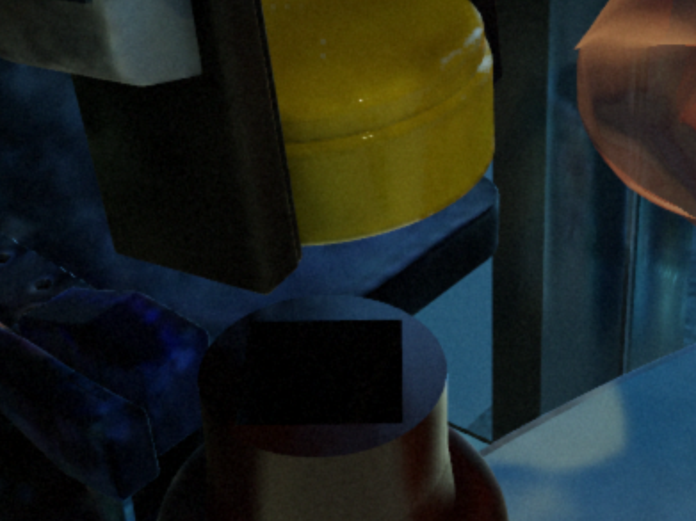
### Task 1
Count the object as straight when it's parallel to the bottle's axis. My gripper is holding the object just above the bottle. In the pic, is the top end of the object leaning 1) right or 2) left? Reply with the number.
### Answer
2
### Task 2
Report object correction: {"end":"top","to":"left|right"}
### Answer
{"end":"top","to":"right"}
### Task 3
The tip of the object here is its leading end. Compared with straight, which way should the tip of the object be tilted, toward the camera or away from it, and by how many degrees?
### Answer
Away from the camera, 3°
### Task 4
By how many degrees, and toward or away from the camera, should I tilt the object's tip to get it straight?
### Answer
3 degrees, away from the camera.
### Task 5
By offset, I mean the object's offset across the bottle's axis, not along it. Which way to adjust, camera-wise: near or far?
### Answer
Far.
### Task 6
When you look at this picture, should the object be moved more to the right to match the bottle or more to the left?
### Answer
left
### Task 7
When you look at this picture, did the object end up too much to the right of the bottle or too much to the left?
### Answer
right
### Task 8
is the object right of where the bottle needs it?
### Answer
yes
